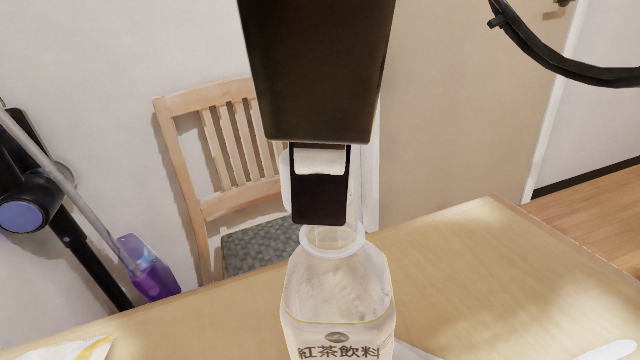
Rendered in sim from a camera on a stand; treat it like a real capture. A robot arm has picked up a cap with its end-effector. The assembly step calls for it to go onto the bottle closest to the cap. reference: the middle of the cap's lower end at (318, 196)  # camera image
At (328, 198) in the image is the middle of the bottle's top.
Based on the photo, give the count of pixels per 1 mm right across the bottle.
2.2
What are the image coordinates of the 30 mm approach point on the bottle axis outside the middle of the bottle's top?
(323, 137)
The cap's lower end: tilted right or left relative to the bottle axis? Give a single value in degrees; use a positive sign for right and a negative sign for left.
1
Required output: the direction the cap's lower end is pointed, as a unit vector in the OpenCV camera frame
[0.10, 0.87, 0.49]
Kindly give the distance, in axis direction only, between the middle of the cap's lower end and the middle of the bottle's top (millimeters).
2 mm
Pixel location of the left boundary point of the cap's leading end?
(282, 200)
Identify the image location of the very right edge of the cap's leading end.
(353, 193)
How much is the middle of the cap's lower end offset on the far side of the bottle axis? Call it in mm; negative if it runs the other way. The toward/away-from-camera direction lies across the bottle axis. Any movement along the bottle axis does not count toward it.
-1
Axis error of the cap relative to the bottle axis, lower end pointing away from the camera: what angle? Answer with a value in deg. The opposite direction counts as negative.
-1
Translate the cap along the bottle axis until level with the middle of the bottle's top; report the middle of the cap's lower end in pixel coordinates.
(318, 200)
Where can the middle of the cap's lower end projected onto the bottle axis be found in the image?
(328, 194)
